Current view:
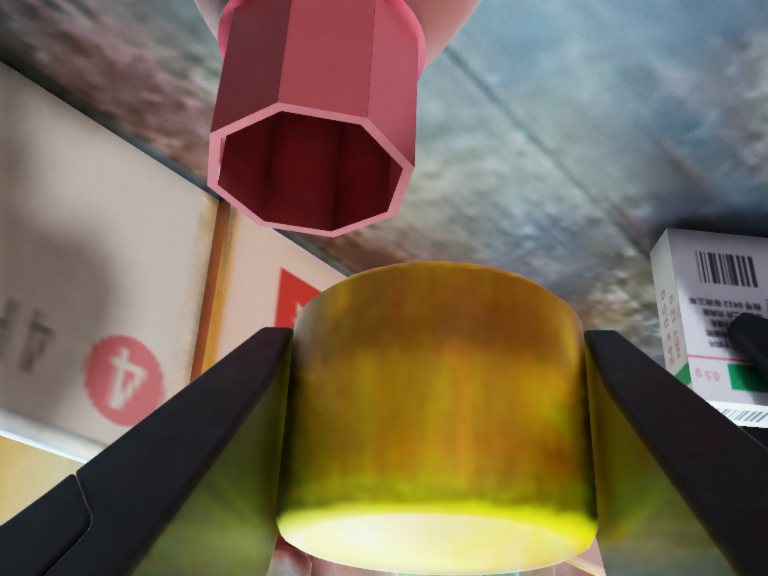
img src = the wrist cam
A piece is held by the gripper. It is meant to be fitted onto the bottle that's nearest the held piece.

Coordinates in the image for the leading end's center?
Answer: (437, 324)
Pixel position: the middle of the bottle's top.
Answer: (308, 176)
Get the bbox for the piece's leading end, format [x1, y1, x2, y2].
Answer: [301, 253, 576, 377]
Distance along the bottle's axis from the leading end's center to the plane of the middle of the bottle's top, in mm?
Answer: 22.3 mm
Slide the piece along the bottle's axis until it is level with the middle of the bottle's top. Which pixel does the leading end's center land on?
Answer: (439, 178)
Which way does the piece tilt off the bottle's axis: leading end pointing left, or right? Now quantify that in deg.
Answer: 0°
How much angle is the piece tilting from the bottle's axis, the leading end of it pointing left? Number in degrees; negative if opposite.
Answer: 0
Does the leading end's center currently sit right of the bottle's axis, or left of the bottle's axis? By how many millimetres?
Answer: right, 17.5 mm
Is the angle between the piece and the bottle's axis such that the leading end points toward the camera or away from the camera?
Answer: toward
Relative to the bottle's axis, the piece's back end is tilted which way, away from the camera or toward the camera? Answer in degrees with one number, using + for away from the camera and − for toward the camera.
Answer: +3
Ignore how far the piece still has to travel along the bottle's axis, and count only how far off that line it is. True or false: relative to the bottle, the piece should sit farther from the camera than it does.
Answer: True
